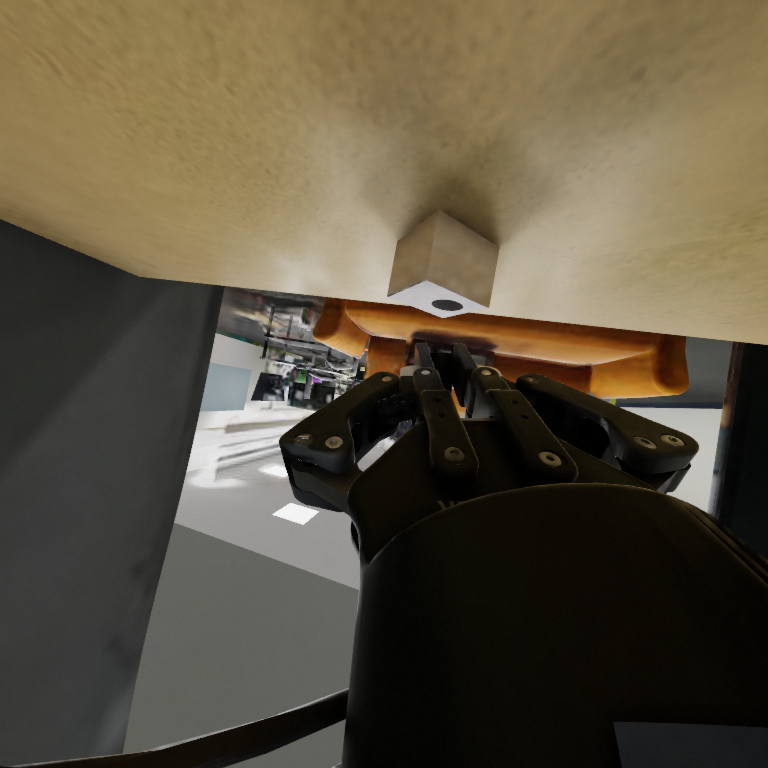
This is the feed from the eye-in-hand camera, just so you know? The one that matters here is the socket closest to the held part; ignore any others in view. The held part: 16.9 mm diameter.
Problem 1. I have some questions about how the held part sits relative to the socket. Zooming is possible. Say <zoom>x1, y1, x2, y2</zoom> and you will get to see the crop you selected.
<zoom>380, 290, 500, 410</zoom>
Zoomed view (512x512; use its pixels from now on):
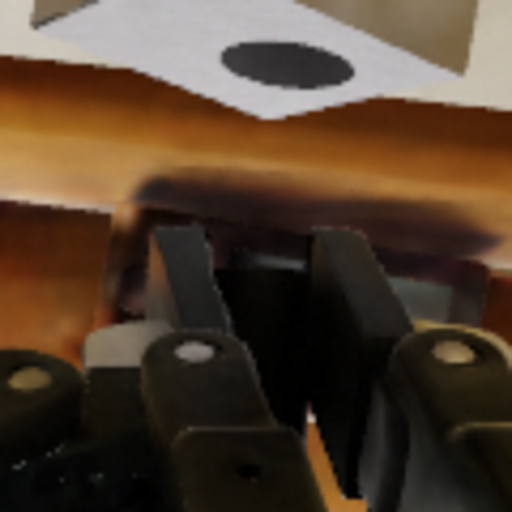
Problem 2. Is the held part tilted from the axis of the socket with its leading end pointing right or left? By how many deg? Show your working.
Leading end at (251, 278)
10 mm back along its center line: (251, 347)
If it were straight, that would be at (239, 346)
The difference has a component of 12.1 px right
At about 7.11 px/mm, that's 12.1 / 7.11 = 1.7 mm
Its tail end leans asin(1.7 / 10) = 10° that way, so its leading end points left
So: Left, 10 degrees
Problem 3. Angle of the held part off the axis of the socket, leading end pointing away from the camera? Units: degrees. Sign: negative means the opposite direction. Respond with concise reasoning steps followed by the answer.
If it were straight, the held part would be seen about 80° from end-on
It's seen about 78° from end-on
Its tail end leans 80 - 78 = 2° towards the camera, so its leading end points away from the camera
So: +2
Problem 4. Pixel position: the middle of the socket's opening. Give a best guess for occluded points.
(286, 66)
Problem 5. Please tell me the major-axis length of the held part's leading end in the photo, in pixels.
121 px
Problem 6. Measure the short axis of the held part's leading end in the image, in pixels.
24 px
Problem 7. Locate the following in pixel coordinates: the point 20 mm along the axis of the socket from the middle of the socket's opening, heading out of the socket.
(262, 201)
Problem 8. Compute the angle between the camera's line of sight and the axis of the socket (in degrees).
71 degrees
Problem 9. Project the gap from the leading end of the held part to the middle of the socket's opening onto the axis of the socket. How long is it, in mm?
31.2 mm
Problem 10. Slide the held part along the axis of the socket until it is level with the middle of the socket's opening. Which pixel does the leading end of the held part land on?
(289, 66)
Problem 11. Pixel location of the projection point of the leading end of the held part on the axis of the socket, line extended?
(248, 277)
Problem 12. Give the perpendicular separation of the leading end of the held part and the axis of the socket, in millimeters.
0.4 mm
